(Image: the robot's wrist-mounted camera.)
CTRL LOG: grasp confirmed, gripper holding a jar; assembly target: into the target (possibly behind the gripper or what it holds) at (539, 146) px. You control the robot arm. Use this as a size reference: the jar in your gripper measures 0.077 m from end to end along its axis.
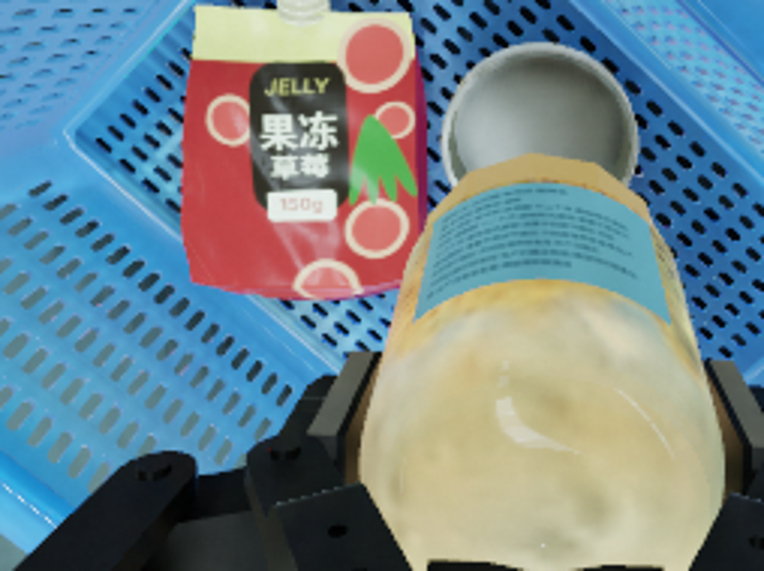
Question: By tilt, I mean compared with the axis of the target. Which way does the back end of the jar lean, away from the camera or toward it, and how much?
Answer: Away from the camera, 8 degrees.

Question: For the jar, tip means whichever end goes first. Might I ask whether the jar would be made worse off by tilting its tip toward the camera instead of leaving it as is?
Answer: Yes

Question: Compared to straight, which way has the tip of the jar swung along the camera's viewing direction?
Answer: Toward the camera

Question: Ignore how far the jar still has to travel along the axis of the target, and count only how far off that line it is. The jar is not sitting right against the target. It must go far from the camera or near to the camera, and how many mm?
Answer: Near to the camera, by 3.7 mm.
